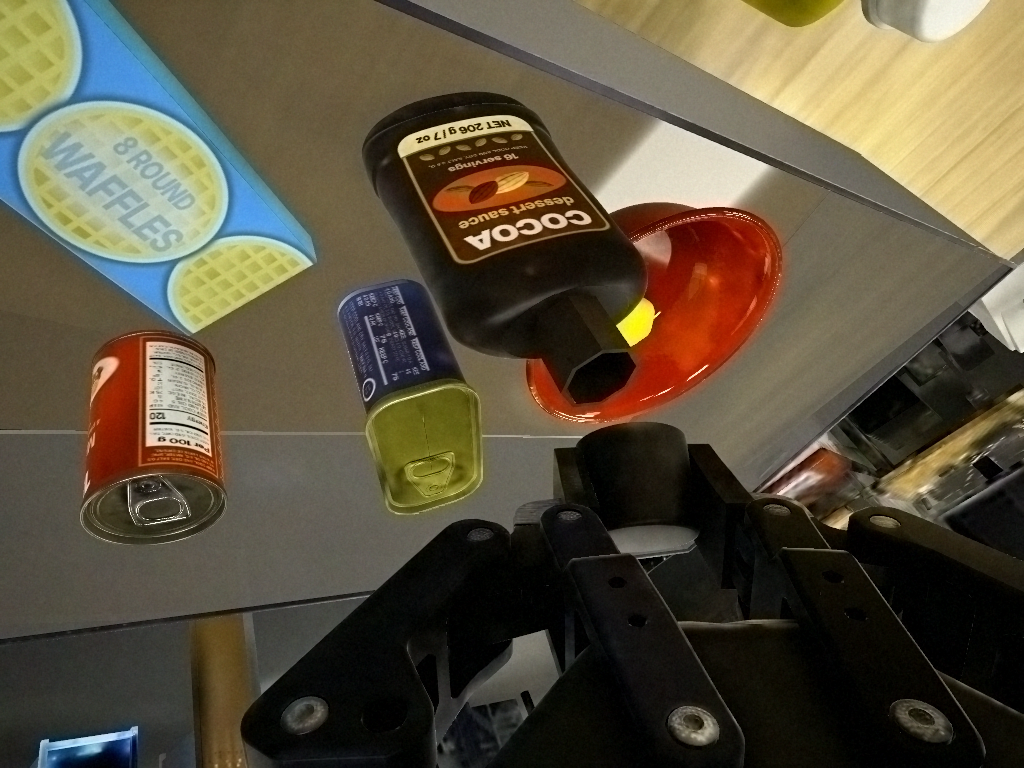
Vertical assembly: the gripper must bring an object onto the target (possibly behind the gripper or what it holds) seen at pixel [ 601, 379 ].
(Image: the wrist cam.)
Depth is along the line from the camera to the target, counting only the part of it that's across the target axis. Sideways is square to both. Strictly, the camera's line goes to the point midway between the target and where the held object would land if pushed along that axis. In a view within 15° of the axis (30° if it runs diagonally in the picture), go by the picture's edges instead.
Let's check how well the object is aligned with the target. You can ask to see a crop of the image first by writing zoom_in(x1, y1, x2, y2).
zoom_in(480, 320, 740, 580)
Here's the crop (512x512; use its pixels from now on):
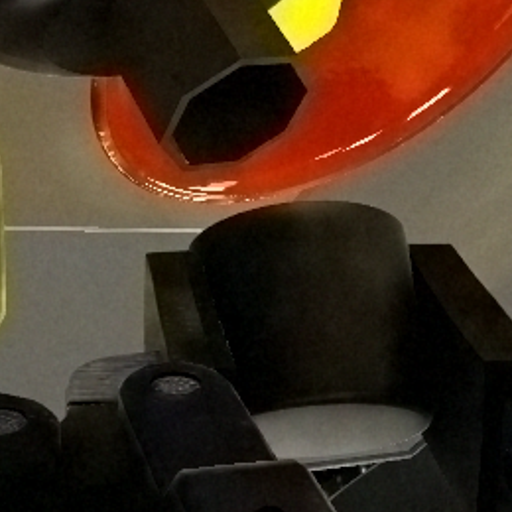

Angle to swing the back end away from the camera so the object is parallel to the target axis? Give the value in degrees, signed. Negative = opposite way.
-2

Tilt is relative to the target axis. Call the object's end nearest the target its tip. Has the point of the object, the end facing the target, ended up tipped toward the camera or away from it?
Toward the camera

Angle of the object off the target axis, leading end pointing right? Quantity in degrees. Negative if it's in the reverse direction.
+22

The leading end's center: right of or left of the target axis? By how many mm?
2.7 mm left

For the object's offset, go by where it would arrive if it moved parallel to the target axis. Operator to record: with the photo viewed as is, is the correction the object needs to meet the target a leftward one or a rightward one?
Rightward

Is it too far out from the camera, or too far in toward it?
Too far out from the camera, 4.9 mm.

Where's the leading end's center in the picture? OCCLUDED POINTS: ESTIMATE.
(294, 244)

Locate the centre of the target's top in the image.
(239, 116)

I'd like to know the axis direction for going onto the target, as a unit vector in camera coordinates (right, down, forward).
[-0.36, -0.72, 0.59]

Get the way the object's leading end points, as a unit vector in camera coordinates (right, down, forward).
[-0.02, -0.88, 0.48]

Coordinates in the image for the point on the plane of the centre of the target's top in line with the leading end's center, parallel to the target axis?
(232, 141)

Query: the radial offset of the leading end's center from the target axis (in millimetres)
5.6

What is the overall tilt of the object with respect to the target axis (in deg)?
22
